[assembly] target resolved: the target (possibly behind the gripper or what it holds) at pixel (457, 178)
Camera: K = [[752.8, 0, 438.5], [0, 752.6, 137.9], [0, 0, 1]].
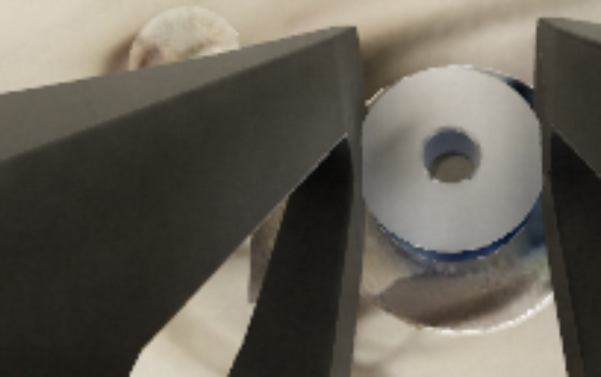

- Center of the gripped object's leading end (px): (452, 175)
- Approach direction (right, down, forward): [0.04, 0.23, 0.97]
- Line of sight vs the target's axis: 10°
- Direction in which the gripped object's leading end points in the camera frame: [0.04, 0.30, 0.95]

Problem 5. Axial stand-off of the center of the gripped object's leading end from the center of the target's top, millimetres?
Hard to tell from nearly end-on: probably 0 to 7 mm. A side view would help.
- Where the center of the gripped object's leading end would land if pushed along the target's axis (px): (452, 177)

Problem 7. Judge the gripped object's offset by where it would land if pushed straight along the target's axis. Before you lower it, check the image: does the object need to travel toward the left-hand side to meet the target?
No

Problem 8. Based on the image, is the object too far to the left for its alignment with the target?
Yes
